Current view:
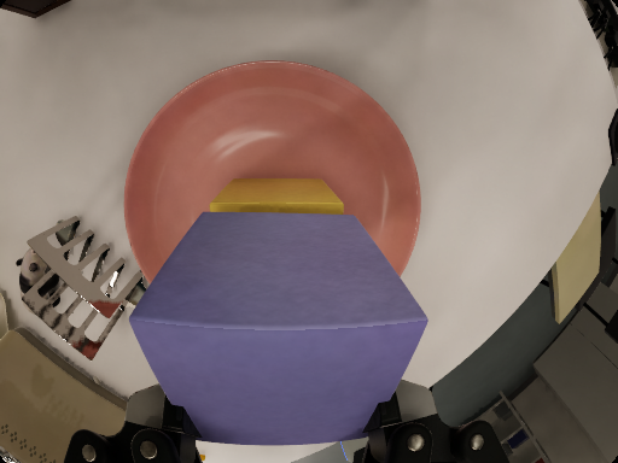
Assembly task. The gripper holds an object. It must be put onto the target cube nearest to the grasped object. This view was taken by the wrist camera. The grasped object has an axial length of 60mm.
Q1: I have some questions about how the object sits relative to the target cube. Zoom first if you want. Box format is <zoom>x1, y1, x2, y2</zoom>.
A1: <zoom>110, 90, 450, 430</zoom>
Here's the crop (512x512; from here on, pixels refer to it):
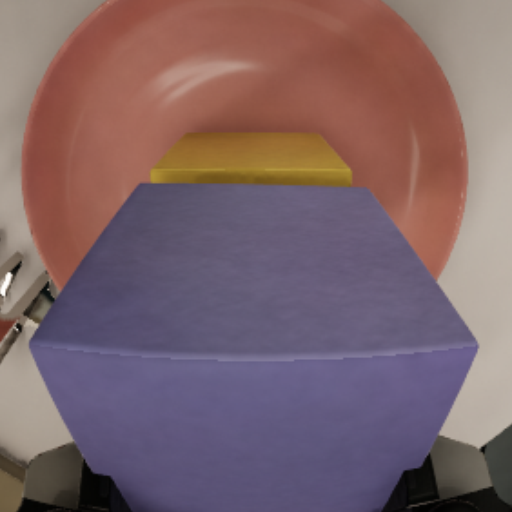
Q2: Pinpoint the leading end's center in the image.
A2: (252, 282)
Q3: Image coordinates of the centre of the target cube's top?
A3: (251, 263)
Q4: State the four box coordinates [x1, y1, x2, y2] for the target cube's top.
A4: [147, 169, 353, 337]
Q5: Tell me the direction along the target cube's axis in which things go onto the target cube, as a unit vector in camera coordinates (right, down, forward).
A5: [-0.11, -0.36, 0.93]
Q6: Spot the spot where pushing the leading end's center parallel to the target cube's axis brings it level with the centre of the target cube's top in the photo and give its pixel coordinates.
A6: (252, 260)
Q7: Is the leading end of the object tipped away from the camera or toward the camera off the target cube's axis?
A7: toward
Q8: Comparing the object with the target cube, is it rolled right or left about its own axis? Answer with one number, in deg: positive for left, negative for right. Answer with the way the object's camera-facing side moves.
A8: -1
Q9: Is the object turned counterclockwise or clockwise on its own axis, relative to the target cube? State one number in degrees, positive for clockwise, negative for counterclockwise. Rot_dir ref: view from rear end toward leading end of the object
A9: 1
